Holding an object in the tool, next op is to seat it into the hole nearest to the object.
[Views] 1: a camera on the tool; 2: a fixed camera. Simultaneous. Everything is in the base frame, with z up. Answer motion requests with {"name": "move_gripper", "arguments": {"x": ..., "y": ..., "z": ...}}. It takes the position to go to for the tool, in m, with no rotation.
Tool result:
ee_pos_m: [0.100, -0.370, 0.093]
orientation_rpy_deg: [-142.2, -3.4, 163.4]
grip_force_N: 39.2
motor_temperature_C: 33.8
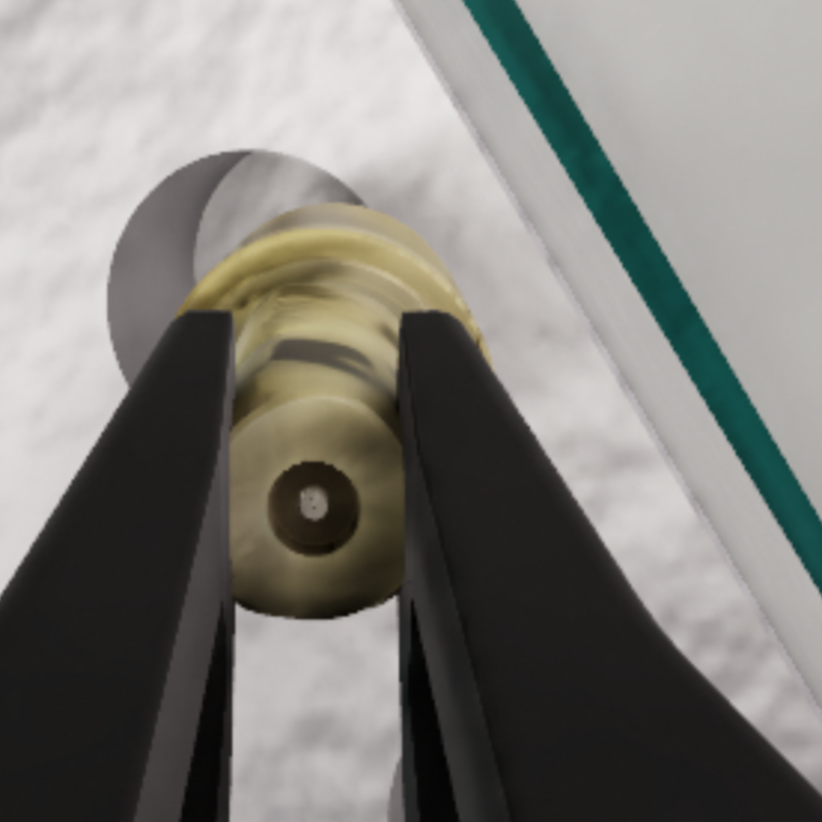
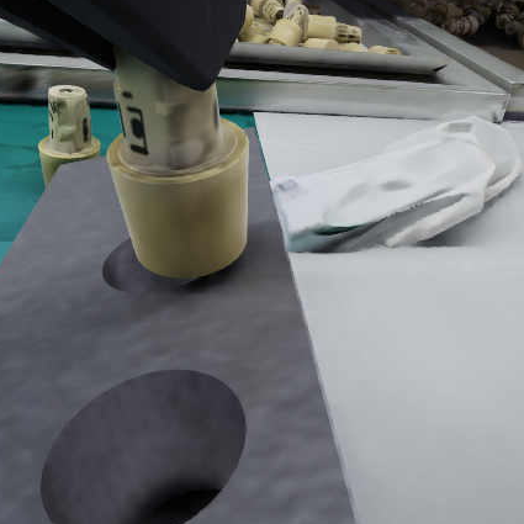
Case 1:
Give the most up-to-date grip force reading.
39.2 N
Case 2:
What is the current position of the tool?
[0.100, -0.370, 0.093]
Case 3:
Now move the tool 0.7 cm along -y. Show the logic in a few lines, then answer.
Now at [0.100, -0.370, 0.093]
Move by [0.000, -0.007, 0.000]
x: 0.100 + 0.000 = 0.100
y: -0.370 - 0.007 = -0.377
z: 0.093 + 0.000 = 0.093
So: {"name": "move_gripper", "arguments": {"x": 0.100, "y": -0.377, "z": 0.093}}
